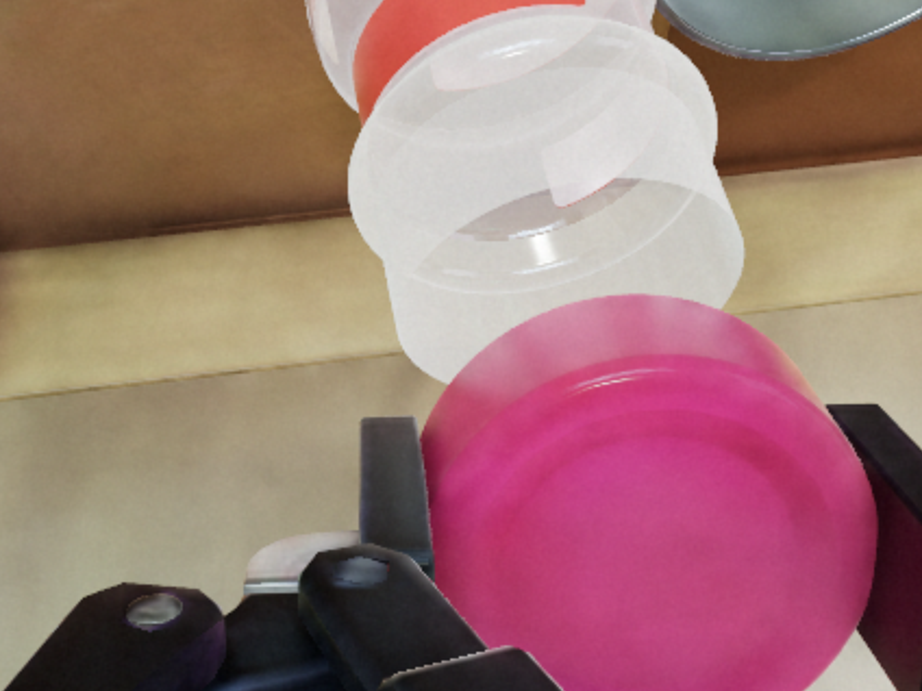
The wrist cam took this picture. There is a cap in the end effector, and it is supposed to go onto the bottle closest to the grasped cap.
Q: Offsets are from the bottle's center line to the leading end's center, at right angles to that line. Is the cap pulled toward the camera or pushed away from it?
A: pushed
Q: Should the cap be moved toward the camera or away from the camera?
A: toward the camera
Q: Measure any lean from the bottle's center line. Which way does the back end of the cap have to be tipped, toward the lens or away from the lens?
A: Away from the lens
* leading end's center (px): (620, 490)
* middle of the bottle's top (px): (538, 190)
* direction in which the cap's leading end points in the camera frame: [-0.01, -0.37, 0.93]
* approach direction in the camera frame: [-0.15, -0.81, 0.56]
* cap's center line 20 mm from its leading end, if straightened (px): (663, 639)
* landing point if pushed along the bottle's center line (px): (547, 238)
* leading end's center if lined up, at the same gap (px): (614, 449)
